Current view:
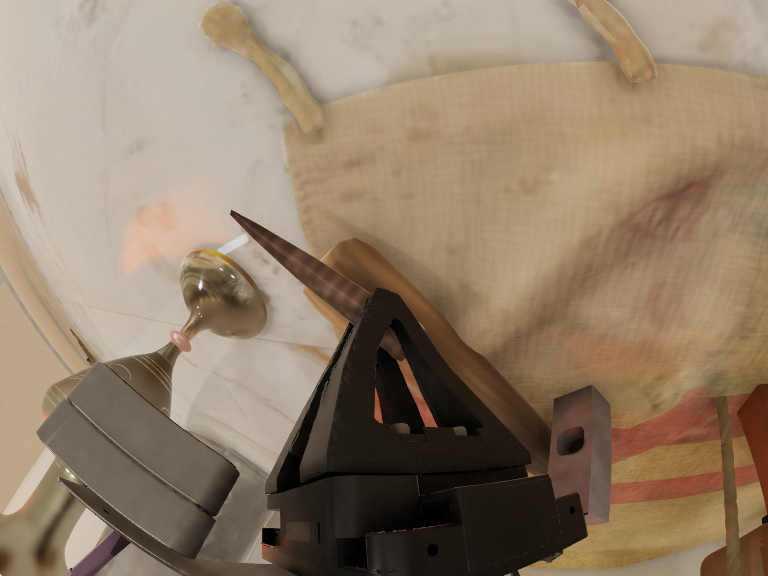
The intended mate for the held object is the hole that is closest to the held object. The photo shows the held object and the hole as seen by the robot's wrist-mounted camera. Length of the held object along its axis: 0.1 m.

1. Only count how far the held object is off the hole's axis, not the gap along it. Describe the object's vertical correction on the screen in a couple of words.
Move it up

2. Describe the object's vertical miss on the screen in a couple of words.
Too far down

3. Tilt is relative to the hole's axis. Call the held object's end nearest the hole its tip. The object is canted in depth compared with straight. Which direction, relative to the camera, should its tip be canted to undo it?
Away from the camera

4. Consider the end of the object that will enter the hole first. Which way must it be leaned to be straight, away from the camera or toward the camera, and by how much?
Away from the camera, 10°
